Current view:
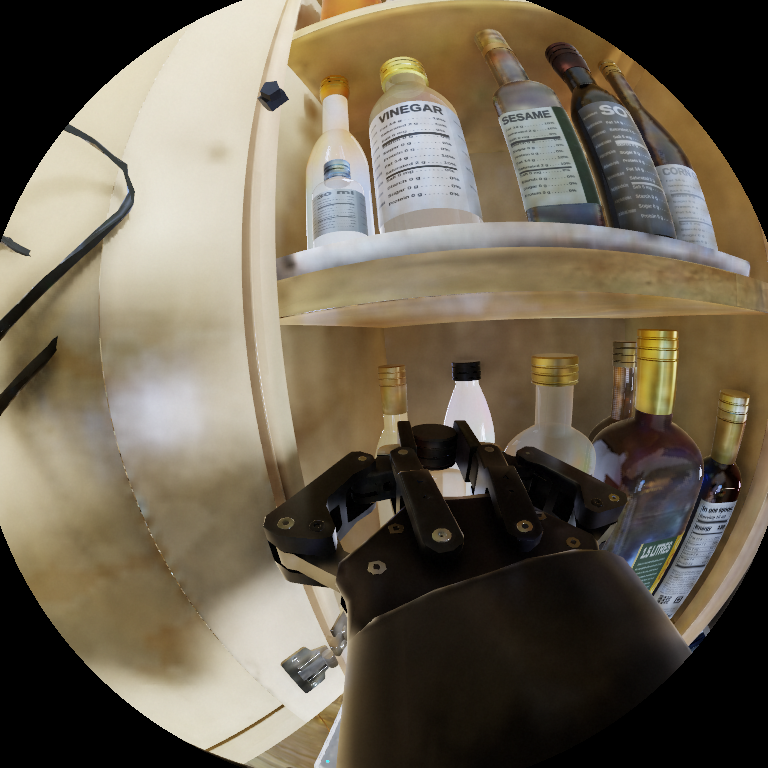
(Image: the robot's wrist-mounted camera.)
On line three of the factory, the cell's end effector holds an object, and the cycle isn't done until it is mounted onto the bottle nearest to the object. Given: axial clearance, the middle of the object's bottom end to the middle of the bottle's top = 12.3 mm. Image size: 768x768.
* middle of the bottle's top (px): [446, 476]
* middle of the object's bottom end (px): [431, 459]
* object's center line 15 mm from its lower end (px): [432, 437]
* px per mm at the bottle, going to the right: 1.6
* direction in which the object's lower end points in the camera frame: [0.00, 0.98, 0.18]
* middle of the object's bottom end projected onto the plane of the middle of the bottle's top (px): [432, 477]
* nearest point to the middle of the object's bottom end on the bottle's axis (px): [446, 459]
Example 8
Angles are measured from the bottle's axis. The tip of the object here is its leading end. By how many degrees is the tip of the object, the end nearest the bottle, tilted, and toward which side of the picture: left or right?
5° to the left
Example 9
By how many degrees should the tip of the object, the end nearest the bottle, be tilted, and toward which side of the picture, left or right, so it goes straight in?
5° to the right
